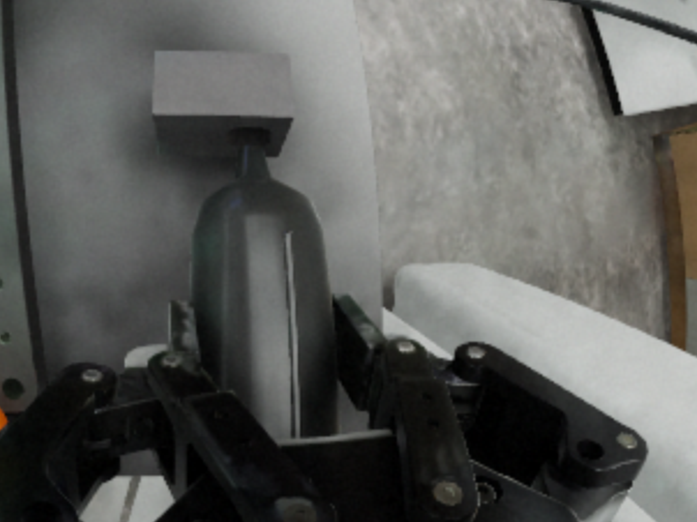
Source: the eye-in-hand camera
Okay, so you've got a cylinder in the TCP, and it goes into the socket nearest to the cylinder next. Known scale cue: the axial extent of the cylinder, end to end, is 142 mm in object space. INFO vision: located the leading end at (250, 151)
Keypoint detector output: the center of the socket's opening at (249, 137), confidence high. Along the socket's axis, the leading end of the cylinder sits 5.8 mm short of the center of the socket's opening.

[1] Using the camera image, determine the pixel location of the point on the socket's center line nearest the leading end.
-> (249, 151)

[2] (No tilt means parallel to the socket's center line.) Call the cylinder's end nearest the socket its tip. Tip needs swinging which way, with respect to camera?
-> Toward the camera.

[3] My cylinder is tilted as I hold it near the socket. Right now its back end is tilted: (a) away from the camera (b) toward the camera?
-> b

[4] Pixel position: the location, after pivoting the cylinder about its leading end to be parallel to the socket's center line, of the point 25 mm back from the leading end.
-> (252, 215)

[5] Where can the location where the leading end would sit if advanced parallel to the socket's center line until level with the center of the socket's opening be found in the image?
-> (250, 137)

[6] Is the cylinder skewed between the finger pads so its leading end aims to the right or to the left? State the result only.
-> right

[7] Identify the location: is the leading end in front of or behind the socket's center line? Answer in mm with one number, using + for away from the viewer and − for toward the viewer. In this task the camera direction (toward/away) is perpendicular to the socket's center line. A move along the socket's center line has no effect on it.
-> 0.1

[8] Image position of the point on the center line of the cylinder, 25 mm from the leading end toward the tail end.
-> (254, 211)

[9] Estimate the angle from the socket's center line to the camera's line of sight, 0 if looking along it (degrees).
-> 65

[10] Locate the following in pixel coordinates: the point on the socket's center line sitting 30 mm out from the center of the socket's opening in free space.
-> (251, 213)

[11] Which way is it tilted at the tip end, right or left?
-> left

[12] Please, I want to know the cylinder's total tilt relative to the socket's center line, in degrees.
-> 8
